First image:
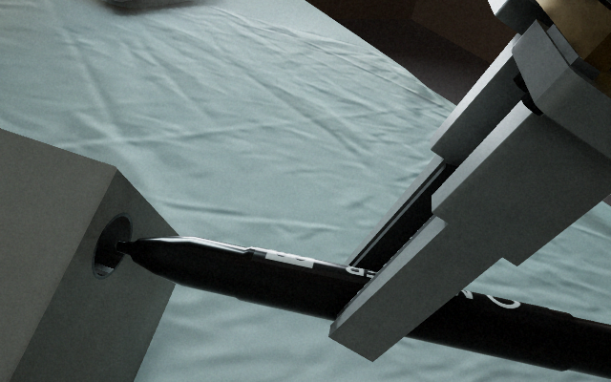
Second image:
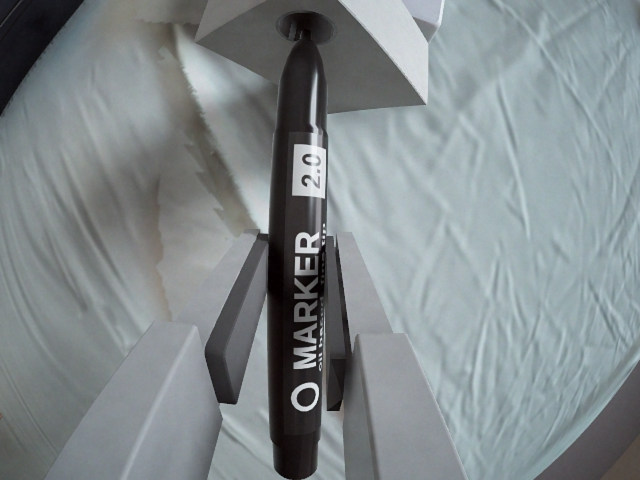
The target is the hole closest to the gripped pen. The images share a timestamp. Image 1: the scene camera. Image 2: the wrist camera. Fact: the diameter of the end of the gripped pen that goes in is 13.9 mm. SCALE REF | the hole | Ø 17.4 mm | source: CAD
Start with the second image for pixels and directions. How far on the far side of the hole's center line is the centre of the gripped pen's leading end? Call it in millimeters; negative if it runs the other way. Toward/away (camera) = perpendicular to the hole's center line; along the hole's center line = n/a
-0.4

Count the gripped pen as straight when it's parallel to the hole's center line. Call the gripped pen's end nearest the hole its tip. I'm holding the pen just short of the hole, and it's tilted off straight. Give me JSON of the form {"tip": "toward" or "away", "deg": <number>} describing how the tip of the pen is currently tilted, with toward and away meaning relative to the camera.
{"tip": "away", "deg": 5}

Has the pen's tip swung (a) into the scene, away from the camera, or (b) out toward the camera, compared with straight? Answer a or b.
a
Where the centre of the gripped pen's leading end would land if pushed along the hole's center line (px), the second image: (306, 28)
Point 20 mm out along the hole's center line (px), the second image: (296, 81)
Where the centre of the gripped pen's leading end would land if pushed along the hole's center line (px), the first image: (113, 244)
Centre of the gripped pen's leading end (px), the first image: (114, 245)

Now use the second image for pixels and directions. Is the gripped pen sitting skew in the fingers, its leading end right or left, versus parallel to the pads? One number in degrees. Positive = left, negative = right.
0

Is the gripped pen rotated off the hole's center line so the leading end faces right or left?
Left
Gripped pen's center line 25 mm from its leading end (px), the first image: (200, 263)
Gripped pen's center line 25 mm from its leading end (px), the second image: (302, 94)
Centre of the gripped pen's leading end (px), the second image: (306, 29)
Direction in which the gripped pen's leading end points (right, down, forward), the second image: [0.02, -1.00, 0.03]
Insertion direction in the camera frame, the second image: [0.13, -0.99, -0.04]
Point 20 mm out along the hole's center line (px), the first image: (178, 268)
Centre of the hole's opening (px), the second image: (306, 29)
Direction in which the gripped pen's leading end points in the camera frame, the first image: [-0.98, -0.19, 0.09]
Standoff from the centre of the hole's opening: 0.3 mm
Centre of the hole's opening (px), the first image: (113, 245)

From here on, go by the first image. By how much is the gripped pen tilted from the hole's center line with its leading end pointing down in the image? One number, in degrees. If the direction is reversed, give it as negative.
7
